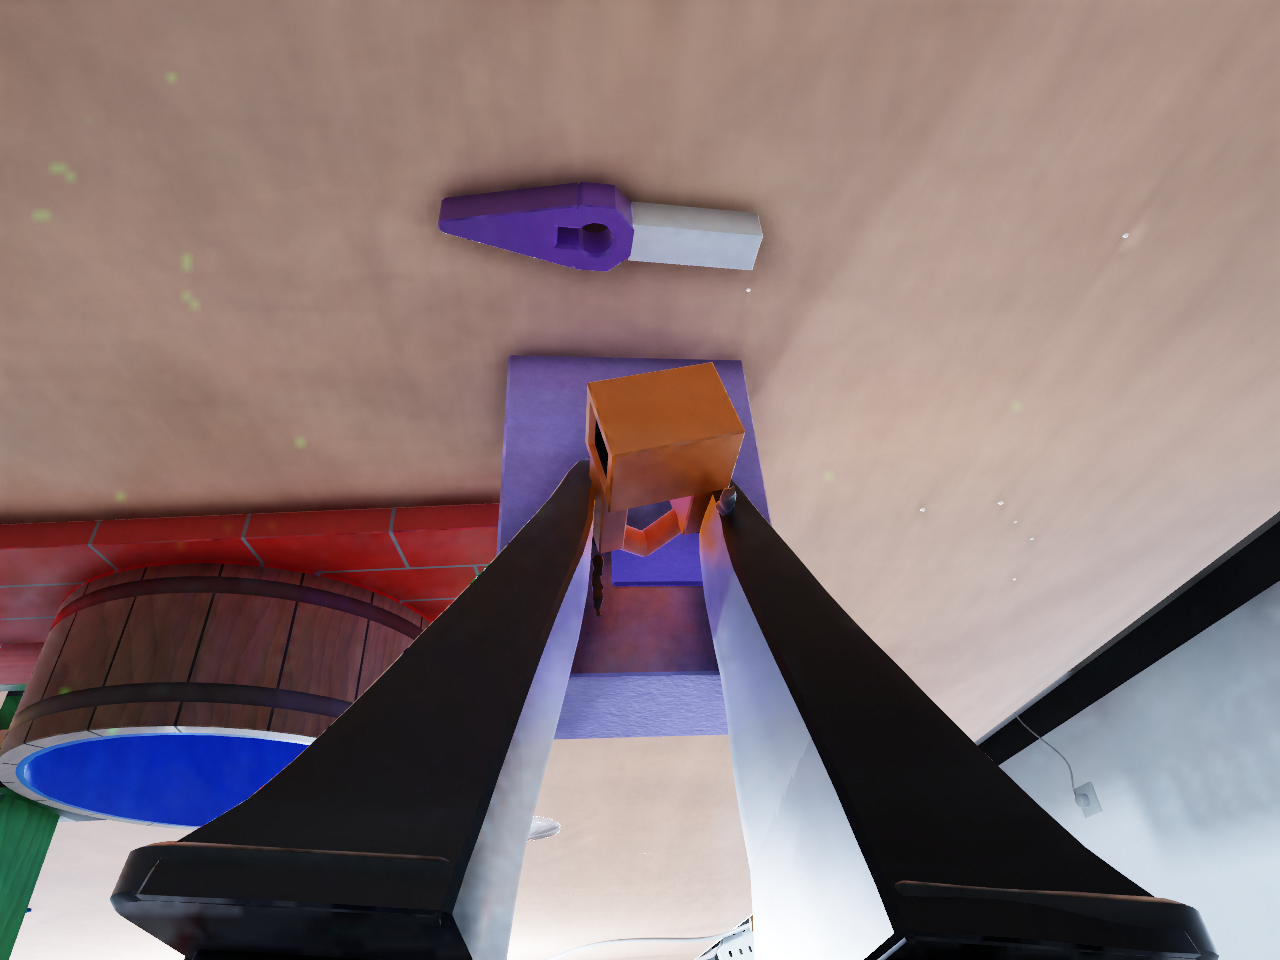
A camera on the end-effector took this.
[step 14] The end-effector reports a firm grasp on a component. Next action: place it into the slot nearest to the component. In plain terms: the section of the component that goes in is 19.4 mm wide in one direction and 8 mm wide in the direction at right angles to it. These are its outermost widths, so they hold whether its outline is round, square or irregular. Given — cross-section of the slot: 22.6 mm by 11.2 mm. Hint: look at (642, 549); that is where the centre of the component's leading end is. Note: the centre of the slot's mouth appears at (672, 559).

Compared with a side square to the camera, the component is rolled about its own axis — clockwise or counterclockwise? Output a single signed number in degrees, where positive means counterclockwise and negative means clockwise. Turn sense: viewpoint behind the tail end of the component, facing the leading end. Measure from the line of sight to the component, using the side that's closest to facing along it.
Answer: 25
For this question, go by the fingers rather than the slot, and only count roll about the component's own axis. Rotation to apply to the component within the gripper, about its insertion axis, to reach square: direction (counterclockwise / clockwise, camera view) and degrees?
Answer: clockwise, 19°
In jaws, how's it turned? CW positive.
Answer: -19°
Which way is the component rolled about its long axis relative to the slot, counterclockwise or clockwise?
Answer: Counterclockwise
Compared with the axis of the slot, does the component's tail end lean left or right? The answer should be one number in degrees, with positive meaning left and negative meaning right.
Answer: 0
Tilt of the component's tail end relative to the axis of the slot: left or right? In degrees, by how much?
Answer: 0°
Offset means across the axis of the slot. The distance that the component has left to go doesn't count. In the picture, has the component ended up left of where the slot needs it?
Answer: Yes
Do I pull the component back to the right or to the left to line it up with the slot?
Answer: right
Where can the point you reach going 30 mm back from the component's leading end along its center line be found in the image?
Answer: (658, 448)
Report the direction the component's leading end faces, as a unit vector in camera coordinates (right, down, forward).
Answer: [-0.08, 0.58, 0.81]
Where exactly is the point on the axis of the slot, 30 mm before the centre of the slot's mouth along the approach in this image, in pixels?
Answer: (695, 461)
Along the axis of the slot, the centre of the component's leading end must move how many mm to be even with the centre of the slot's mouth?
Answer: 2.0 mm
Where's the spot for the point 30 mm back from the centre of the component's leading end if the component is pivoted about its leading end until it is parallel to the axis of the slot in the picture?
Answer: (660, 449)
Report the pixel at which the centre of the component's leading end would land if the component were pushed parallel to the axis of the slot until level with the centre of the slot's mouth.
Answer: (641, 555)
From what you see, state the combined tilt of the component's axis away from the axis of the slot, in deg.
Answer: 0°
